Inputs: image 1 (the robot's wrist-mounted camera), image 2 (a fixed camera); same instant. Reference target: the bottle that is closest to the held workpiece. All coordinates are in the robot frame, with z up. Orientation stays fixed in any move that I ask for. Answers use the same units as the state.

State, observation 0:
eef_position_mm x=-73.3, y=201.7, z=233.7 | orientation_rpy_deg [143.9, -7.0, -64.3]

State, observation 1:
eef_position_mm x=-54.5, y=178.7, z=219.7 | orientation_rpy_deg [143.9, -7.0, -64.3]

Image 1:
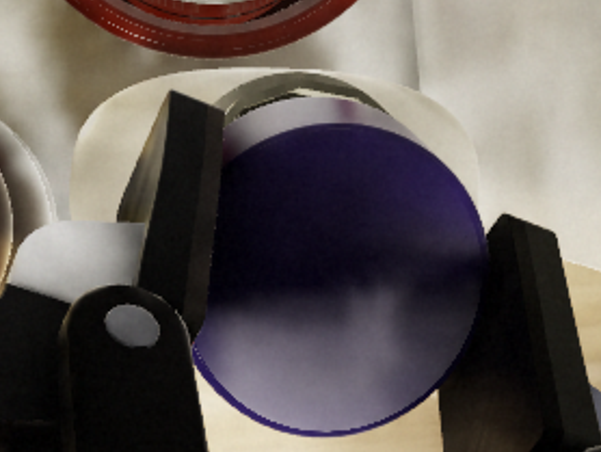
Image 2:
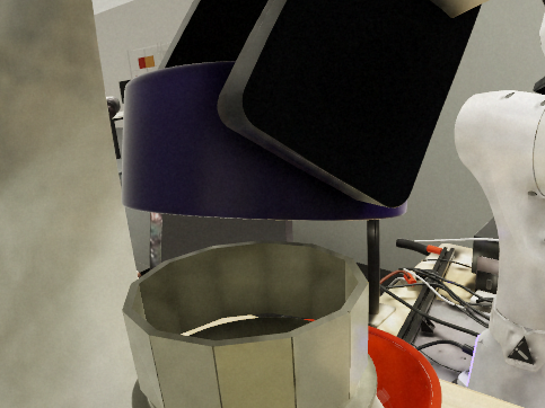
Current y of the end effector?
178.7 mm

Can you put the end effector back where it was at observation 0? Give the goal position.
x=-73.3, y=201.7, z=233.7
